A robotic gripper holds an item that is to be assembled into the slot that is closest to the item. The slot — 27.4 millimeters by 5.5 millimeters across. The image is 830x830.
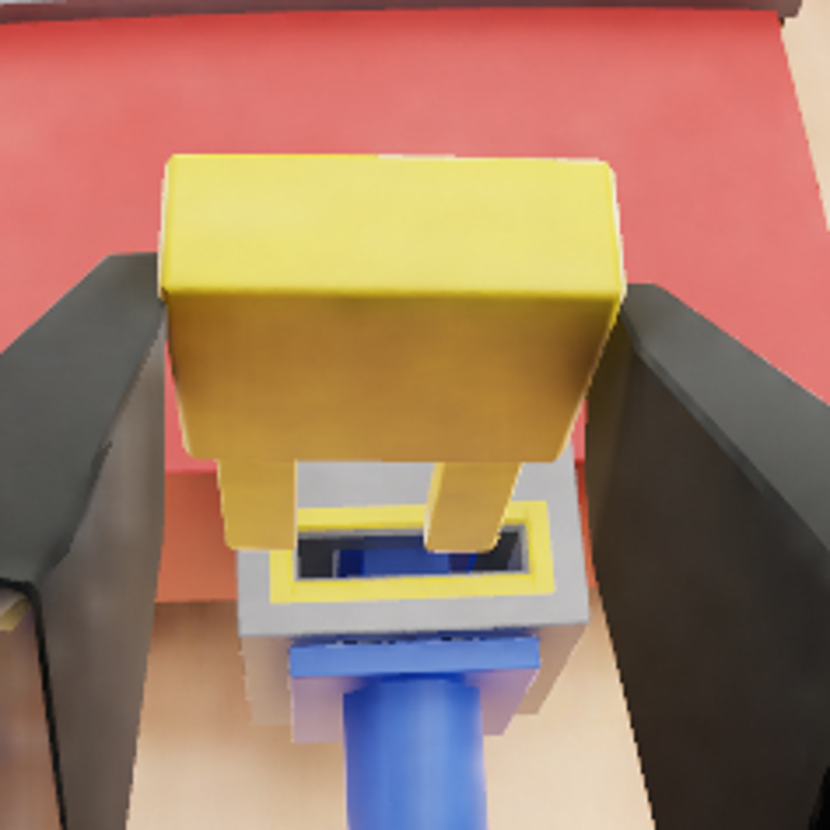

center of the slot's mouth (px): (411, 551)
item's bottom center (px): (359, 544)
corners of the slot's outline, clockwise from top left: (292, 529), (526, 521), (531, 572), (294, 581)
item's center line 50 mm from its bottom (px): (384, 300)
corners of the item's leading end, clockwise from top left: (236, 531), (481, 533), (482, 556), (236, 554)
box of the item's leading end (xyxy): [236, 531, 482, 556]
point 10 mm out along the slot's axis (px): (416, 521)
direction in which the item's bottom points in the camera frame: [0.01, 0.44, 0.90]
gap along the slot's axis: 30 mm
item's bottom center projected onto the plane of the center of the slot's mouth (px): (351, 632)
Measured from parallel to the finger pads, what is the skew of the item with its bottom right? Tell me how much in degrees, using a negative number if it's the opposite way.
1
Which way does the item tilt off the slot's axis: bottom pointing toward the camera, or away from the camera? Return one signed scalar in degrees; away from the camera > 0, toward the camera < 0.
0
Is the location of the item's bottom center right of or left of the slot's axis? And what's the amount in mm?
left, 6 mm
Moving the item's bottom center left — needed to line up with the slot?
no
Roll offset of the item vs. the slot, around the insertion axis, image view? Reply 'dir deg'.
cw 2
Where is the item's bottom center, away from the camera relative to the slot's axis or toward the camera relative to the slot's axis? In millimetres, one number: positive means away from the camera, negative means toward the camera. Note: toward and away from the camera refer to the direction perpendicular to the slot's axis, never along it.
-11
